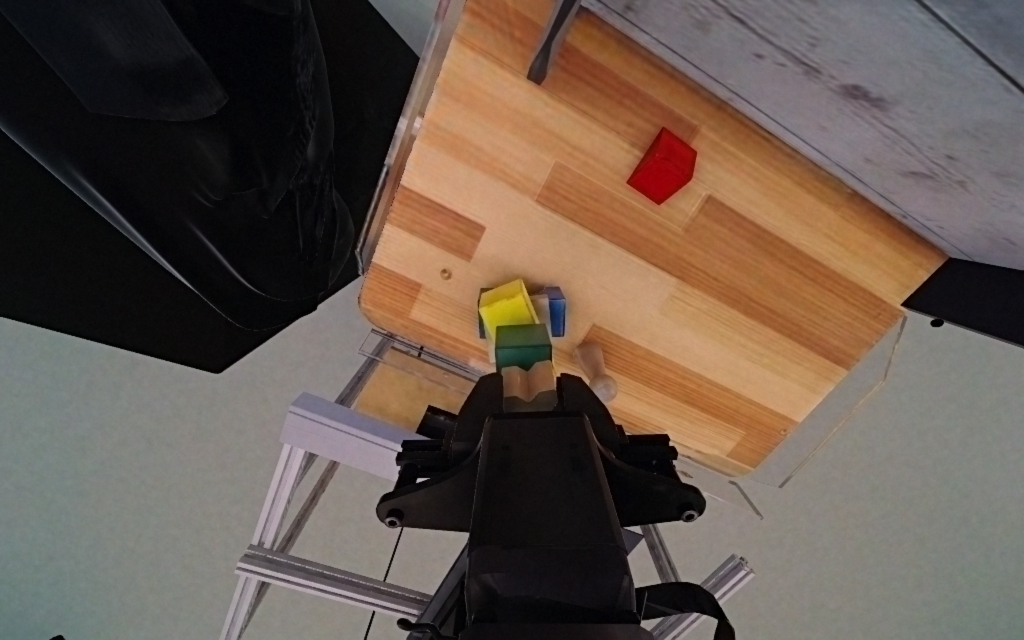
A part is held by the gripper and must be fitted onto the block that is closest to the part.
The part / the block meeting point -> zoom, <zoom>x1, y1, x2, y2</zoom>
<zoom>470, 320, 590, 440</zoom>
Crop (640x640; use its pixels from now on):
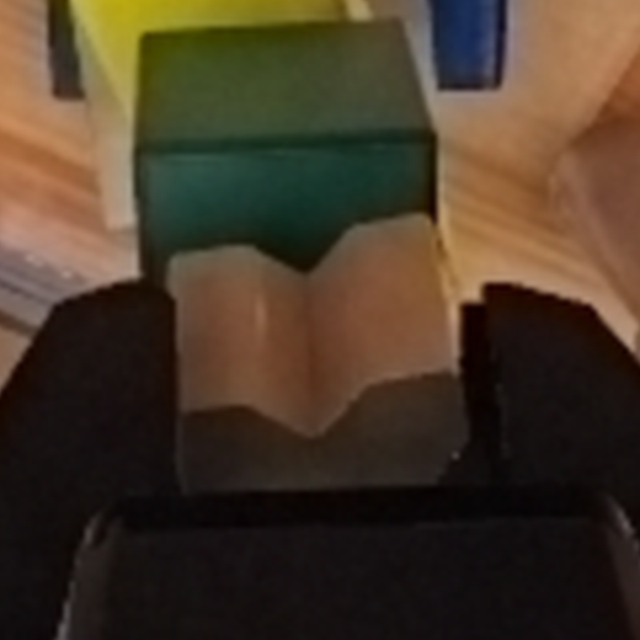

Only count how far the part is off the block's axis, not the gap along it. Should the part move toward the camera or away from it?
toward

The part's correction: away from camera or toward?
Toward the camera.

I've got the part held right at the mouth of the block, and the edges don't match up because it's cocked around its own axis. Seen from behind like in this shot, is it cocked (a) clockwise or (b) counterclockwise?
b

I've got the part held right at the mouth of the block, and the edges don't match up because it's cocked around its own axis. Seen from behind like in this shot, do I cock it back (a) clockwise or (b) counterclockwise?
a

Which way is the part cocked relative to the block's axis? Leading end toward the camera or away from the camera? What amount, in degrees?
Toward, 1 deg

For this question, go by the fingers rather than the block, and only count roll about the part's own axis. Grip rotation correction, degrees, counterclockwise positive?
-9°

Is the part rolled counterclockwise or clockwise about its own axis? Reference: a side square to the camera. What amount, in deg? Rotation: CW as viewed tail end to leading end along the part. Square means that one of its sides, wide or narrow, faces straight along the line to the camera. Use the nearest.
Counterclockwise, 7 deg
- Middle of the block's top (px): (290, 274)
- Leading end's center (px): (321, 343)
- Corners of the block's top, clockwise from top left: (129, 149), (440, 133), (442, 391), (148, 406)
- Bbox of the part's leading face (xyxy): [166, 209, 470, 469]
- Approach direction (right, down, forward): [-0.02, -0.38, 0.93]
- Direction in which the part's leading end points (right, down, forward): [0.01, -0.40, 0.92]
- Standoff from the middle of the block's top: 8.1 mm
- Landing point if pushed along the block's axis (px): (316, 298)
